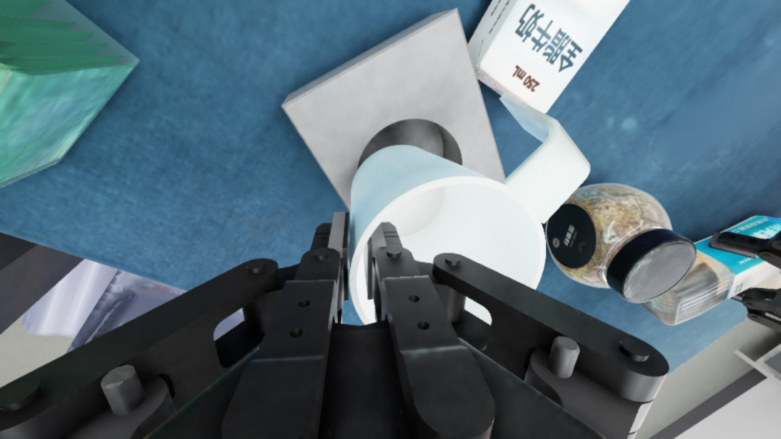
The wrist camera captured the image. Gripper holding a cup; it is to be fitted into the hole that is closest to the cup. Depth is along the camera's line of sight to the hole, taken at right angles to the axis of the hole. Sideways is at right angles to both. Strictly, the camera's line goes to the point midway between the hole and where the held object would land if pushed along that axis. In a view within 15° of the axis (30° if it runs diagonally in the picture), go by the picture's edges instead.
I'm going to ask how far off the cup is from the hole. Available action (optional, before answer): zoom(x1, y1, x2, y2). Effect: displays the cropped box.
zoom(250, 80, 500, 330)
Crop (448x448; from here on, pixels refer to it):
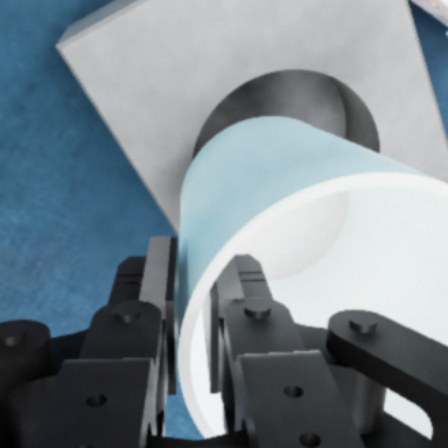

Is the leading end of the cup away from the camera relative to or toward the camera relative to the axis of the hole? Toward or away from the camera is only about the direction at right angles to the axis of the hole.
away

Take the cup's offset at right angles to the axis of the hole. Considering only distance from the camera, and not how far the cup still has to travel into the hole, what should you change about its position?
Move it closer to the camera

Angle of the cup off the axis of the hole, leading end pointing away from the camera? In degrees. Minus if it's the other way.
6

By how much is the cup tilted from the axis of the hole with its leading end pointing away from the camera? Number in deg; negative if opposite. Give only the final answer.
6

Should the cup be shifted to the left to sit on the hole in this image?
No
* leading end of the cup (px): (267, 204)
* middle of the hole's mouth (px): (288, 169)
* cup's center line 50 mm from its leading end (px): (300, 255)
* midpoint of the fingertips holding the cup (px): (190, 283)
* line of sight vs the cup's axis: 21 degrees
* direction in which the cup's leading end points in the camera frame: [-0.17, -0.38, 0.91]
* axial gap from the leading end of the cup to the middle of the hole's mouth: 6.3 mm
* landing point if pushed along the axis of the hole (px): (264, 197)
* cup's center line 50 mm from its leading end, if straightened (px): (303, 271)
